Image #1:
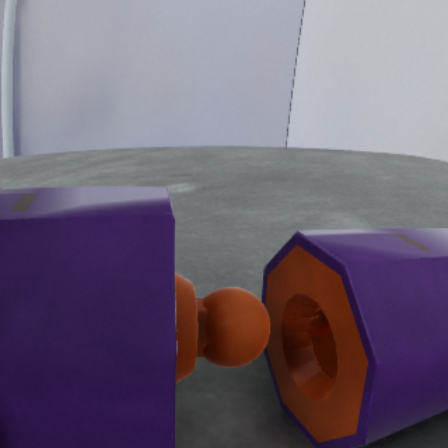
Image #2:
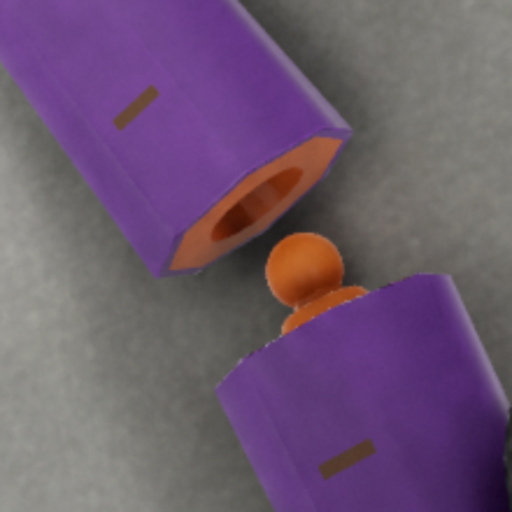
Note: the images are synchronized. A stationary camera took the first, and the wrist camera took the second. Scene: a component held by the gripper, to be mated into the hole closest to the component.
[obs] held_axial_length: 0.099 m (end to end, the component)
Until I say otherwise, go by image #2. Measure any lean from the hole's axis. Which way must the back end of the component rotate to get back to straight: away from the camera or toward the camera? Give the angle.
Away from the camera, 2°
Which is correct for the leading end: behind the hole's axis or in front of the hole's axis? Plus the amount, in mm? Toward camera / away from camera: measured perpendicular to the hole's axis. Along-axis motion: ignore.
7.3 mm in front
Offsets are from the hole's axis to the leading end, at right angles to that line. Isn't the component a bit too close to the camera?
Yes
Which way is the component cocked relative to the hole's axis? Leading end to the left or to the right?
right
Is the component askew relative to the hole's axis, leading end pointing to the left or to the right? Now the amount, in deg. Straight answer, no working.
13° right
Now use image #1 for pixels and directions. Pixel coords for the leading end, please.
(268, 327)
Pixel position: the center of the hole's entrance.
(307, 347)
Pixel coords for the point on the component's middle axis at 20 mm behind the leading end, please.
(124, 328)
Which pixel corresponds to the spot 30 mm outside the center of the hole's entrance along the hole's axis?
(120, 392)
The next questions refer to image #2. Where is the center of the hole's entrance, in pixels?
(256, 203)
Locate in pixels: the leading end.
(288, 237)
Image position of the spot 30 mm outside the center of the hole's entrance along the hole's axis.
(382, 358)
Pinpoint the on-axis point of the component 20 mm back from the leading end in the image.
(348, 361)
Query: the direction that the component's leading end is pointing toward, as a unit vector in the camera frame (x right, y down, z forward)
[-0.46, -0.86, 0.22]
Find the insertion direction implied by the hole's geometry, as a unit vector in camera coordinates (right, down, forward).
[-0.64, -0.75, 0.16]
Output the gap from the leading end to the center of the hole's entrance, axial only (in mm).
8.6
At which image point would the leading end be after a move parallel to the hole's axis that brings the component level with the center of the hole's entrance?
(252, 192)
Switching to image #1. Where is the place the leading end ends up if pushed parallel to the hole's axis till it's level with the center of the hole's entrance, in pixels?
(320, 316)
